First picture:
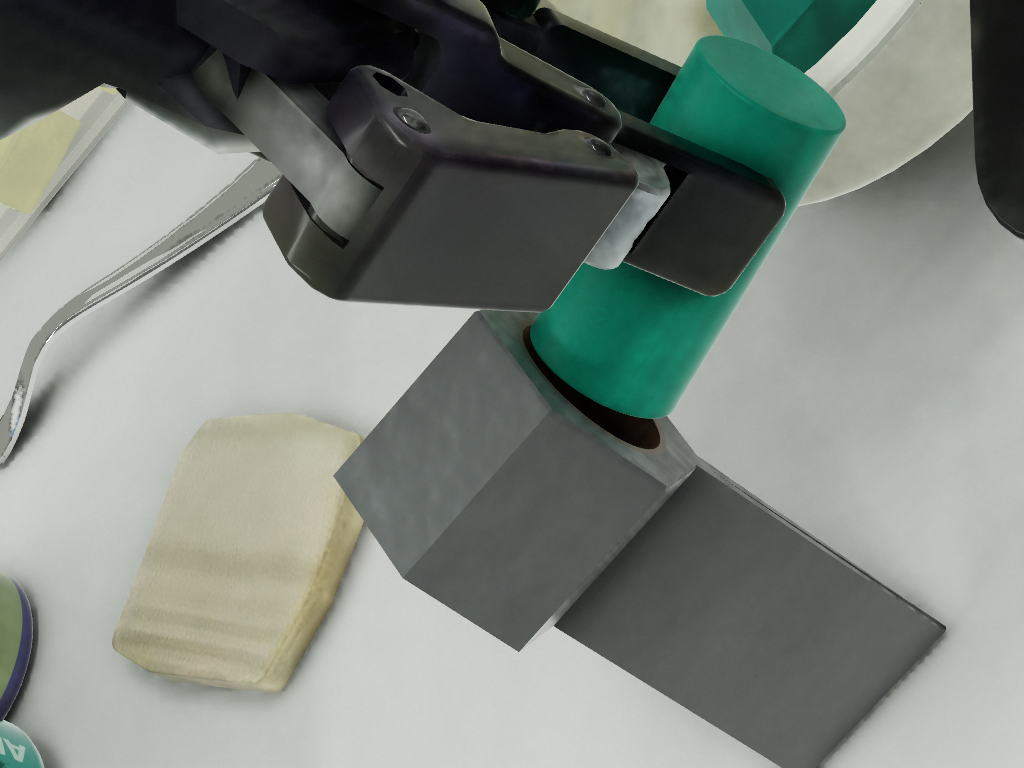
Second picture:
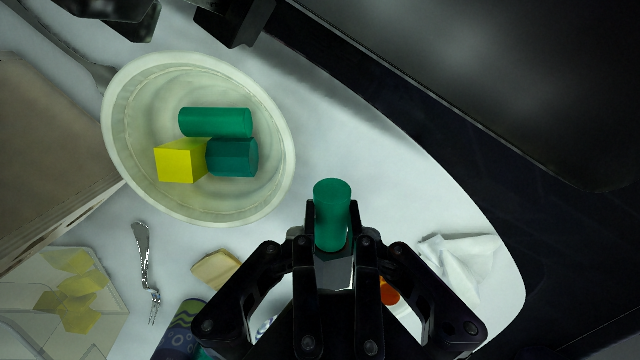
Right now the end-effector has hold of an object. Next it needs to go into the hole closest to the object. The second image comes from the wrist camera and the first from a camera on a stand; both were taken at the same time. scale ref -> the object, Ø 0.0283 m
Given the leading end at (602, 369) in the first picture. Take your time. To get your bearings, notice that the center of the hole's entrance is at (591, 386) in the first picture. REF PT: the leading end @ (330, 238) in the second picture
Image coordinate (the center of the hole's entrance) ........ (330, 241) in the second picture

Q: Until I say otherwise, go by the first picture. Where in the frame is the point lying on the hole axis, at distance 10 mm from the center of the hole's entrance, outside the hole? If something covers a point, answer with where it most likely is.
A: (629, 344)
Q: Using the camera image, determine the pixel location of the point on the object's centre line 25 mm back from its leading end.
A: (672, 251)
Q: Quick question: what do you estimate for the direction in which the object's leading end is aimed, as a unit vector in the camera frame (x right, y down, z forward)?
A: [-0.46, 0.79, 0.40]
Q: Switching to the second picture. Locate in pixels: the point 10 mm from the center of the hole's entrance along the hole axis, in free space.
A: (330, 232)
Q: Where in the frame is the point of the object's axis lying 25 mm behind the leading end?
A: (330, 220)
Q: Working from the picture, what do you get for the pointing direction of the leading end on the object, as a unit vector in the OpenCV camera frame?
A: [0.00, 0.76, 0.65]
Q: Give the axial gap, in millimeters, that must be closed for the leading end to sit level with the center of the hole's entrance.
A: 3.6 mm
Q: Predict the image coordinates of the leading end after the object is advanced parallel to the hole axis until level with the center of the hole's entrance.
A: (329, 241)
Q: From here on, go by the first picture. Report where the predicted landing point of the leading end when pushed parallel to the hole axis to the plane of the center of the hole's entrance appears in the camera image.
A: (588, 384)
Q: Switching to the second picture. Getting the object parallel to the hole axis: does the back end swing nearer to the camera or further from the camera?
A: further
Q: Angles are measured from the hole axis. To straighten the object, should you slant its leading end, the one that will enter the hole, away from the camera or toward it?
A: toward
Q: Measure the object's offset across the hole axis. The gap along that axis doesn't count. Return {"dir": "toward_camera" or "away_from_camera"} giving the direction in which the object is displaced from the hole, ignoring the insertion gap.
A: {"dir": "toward_camera"}
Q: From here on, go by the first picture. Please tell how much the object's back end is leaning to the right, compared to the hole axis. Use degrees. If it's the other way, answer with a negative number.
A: -10
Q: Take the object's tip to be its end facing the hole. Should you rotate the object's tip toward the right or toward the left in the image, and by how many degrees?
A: Toward the left, 10°
